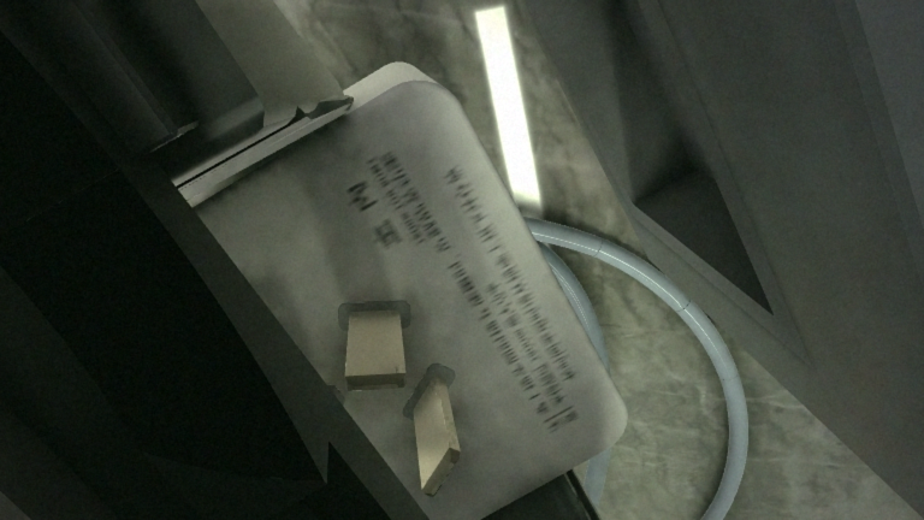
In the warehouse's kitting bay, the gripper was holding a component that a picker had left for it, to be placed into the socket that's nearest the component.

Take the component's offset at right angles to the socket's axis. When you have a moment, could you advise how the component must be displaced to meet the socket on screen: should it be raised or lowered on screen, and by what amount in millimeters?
Raised, 4.0 mm
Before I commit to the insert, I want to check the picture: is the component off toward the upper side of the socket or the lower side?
It's off toward the lower side in the picture.
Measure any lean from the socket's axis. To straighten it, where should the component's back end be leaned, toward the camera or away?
It should be leaned away from the camera.
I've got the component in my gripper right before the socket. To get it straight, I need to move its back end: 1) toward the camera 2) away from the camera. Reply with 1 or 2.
2
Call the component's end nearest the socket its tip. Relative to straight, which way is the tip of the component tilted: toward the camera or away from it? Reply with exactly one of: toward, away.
away
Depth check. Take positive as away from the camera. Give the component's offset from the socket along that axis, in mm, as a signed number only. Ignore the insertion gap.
-7.3
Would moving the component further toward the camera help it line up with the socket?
No
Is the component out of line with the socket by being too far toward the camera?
Yes
